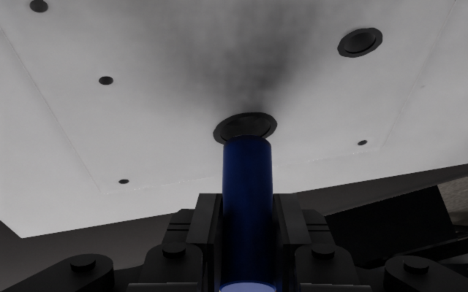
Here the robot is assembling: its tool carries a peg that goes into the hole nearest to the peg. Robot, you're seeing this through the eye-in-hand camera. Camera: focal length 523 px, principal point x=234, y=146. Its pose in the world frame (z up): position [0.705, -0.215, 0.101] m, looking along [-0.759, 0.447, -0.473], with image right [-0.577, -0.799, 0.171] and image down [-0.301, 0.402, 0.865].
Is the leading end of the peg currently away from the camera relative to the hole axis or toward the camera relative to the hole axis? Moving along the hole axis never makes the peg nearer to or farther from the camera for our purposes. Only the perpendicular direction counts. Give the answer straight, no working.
away
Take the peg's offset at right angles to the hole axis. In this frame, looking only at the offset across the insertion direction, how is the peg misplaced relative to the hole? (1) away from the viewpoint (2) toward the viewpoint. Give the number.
1
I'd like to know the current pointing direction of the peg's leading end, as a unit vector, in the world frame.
[-0.16, -0.10, -0.98]
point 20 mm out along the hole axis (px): x=256, y=184
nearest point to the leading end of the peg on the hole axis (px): x=247, y=140
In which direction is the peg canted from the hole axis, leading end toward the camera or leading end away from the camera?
away
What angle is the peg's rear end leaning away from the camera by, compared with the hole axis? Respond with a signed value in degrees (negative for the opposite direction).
-5
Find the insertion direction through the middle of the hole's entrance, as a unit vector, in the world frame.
[0.00, 0.00, -1.00]
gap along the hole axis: 4.1 mm
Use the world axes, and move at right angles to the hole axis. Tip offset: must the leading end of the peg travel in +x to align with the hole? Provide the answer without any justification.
yes
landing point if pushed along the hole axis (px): x=245, y=136
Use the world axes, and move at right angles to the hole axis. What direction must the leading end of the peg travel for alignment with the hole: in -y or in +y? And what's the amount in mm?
-y, 2.5 mm
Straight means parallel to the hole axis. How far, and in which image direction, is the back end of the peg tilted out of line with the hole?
10° to the left
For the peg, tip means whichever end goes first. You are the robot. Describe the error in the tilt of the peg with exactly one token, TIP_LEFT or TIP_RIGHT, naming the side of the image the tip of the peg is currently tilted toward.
TIP_RIGHT
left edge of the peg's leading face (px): x=223, y=148
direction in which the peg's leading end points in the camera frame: [0.01, -0.84, 0.54]
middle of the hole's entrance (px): x=245, y=130
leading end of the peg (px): x=247, y=147
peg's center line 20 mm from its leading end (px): x=247, y=200
